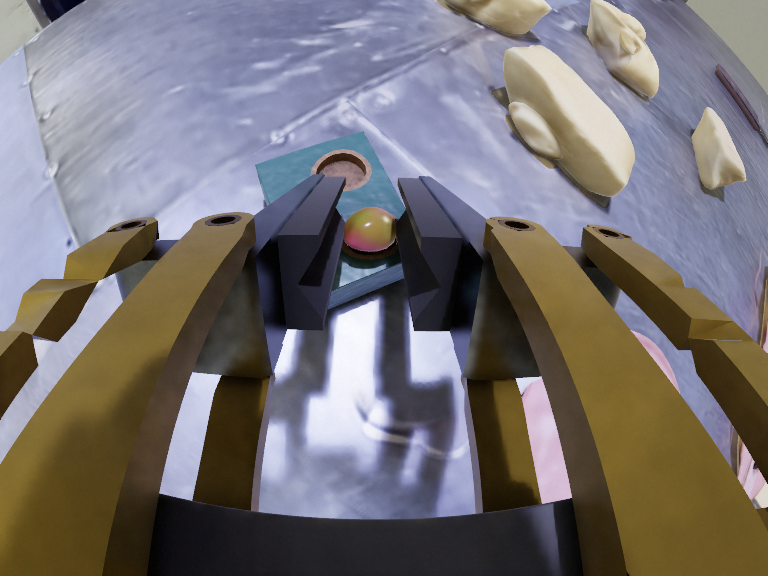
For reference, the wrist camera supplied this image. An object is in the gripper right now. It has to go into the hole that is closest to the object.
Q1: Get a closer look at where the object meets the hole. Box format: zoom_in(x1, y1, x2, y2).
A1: zoom_in(300, 190, 420, 310)
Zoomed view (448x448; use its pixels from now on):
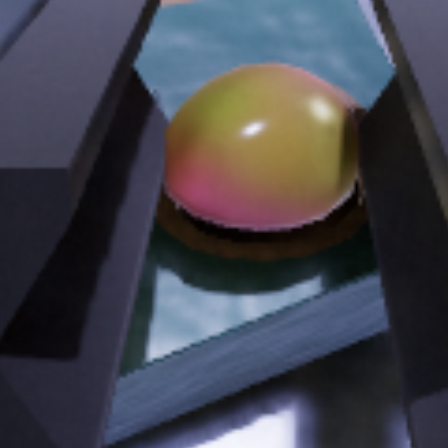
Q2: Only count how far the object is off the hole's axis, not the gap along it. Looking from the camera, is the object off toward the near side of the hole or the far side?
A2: Near side
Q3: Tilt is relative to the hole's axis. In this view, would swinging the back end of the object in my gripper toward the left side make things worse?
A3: No
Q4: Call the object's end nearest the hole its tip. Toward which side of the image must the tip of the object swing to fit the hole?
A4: Right
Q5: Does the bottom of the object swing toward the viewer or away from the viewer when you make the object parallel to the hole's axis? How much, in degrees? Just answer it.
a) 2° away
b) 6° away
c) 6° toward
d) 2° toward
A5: b
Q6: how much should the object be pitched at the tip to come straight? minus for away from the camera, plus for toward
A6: -6°
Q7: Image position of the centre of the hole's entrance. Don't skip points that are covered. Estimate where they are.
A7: (269, 168)
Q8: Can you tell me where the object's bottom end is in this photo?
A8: (254, 163)
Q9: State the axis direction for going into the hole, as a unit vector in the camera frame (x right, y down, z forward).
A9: [-0.15, 0.27, 0.95]
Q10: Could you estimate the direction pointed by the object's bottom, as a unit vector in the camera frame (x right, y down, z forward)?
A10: [-0.30, 0.32, 0.90]
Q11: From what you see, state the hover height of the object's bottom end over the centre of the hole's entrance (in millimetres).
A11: 11.0 mm
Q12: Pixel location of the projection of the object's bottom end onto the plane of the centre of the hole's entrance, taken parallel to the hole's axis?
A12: (243, 205)
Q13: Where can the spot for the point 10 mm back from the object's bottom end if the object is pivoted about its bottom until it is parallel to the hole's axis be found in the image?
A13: (266, 118)
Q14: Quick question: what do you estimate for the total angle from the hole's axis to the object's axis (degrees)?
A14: 10°
